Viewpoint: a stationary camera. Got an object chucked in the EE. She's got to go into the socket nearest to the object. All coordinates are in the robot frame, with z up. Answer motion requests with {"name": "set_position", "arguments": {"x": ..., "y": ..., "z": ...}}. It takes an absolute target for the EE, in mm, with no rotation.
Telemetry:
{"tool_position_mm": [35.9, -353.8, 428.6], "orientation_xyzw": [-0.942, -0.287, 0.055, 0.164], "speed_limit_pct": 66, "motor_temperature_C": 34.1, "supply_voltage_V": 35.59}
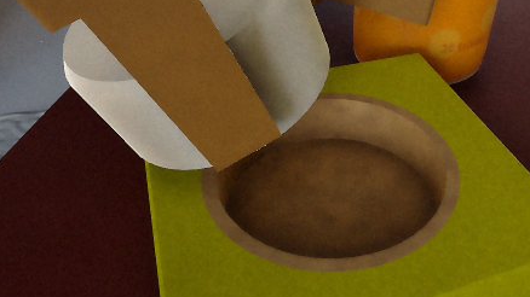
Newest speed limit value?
66%
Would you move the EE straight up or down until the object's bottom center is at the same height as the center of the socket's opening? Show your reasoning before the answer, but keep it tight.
Now at [35.9, -353.8, 428.6]
Move by [0.0, 0.0, -11.0]
x: 35.9 + 0.0 = 35.9
y: -353.8 + 0.0 = -353.8
z: 428.6 - 11.0 = 417.6
Final answer: {"name": "set_position", "arguments": {"x": 35.9, "y": -353.8, "z": 417.6}}
